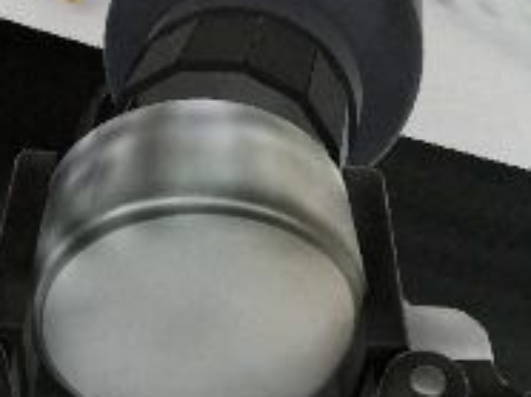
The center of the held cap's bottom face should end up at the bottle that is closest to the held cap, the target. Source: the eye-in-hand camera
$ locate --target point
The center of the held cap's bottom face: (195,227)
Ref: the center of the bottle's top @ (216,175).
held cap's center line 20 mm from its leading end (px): (197,312)
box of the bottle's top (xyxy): [95, 60, 341, 279]
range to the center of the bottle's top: 17.8 cm
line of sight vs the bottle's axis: 31 degrees
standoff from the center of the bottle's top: 1.40 cm
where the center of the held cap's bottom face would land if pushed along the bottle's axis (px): (212,186)
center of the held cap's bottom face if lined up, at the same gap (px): (200,216)
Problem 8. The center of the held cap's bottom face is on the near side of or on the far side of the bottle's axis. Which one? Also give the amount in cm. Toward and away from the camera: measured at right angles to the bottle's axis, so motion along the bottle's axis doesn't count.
far side, 0.22 cm
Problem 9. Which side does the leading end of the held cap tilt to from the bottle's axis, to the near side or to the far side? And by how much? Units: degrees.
near side, 3 degrees
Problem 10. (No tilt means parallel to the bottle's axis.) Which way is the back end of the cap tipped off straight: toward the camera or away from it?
The back end is tipped away from the camera.
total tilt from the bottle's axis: 15 degrees
